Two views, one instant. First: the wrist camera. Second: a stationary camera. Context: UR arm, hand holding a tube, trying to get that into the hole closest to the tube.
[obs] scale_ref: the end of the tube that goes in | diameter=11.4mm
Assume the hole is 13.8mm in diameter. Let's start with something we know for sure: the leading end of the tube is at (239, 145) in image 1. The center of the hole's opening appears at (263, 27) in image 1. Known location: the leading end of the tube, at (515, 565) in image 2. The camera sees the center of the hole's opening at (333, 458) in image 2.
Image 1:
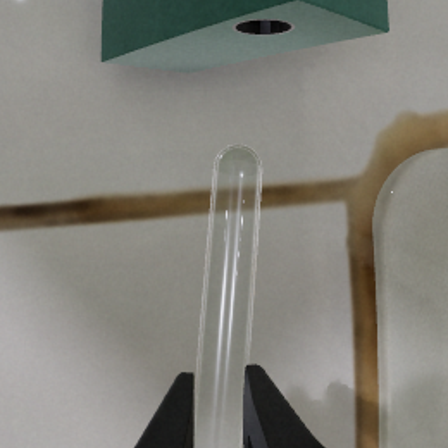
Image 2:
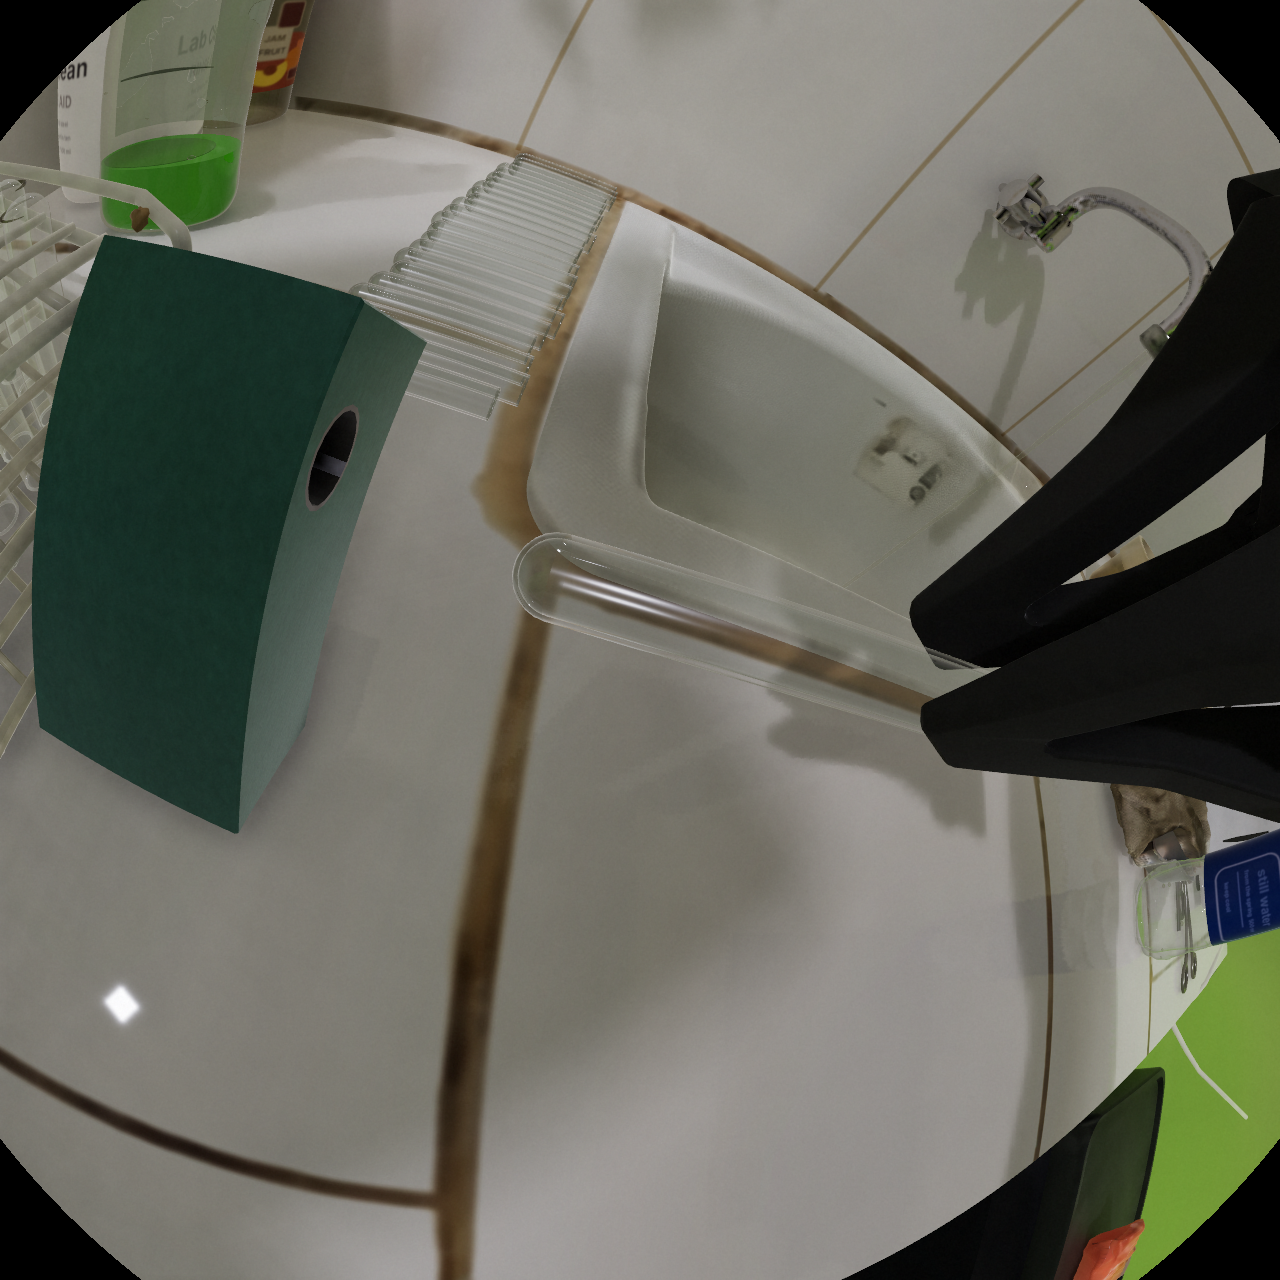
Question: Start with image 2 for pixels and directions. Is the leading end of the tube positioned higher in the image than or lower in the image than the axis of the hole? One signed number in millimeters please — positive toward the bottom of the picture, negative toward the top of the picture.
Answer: 4.2

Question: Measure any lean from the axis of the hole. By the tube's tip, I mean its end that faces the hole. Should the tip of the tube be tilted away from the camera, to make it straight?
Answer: No

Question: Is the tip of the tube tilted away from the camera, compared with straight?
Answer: Yes

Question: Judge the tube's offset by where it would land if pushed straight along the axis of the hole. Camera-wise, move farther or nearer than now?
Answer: Farther

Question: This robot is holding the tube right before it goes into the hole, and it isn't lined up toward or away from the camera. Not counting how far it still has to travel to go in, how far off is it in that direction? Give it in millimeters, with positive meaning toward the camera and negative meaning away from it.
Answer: +4.9 mm

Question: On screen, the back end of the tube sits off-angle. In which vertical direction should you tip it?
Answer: Down

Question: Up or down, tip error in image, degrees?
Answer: Down 6°

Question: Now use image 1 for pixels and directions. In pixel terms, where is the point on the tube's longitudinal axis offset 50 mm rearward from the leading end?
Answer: (222, 363)

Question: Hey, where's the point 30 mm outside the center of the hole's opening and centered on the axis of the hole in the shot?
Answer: (265, 149)

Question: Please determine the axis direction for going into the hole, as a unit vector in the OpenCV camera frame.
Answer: [-0.01, -1.00, -0.03]

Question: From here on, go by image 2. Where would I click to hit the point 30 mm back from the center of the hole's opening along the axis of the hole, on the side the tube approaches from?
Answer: (532, 537)

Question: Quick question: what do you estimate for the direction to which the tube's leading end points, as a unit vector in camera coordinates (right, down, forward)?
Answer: [-0.96, -0.29, 0.01]

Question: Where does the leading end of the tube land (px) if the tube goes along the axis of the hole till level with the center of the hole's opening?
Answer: (310, 483)

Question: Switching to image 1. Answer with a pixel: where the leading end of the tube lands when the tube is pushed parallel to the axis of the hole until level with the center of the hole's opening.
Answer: (238, 25)
